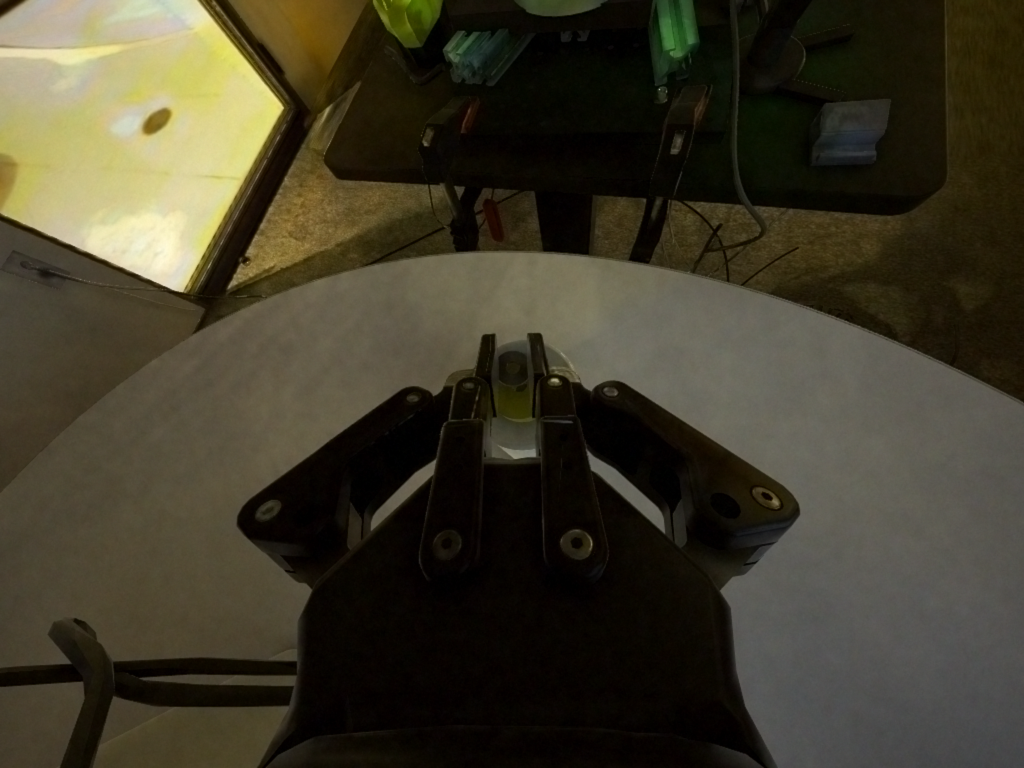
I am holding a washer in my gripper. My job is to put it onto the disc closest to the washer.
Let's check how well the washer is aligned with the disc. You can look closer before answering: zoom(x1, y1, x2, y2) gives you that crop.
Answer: zoom(440, 310, 580, 450)
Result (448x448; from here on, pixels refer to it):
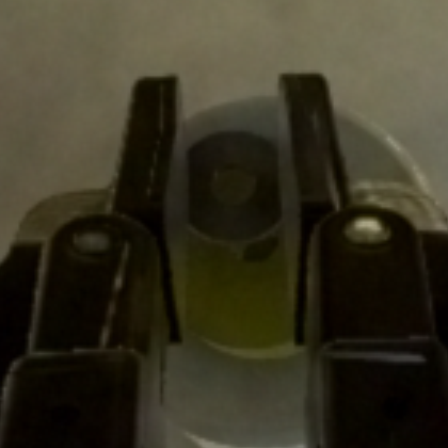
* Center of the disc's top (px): (253, 239)
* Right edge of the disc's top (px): (366, 233)
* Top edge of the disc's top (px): (253, 134)
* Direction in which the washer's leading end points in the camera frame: [0.02, 0.34, 0.94]
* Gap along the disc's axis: 7 mm
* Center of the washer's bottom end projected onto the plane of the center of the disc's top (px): (241, 202)
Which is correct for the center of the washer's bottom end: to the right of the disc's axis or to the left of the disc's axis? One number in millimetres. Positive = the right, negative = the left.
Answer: -2
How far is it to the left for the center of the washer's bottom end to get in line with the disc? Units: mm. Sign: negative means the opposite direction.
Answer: -2
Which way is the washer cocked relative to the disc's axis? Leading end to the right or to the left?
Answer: Left
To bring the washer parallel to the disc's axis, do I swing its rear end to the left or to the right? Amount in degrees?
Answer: Left, 10 degrees
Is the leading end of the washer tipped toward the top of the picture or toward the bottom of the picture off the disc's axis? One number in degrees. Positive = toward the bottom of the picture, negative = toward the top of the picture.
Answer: 5
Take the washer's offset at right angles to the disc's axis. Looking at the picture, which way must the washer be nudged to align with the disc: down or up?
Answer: Down
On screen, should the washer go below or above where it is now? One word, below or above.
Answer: below
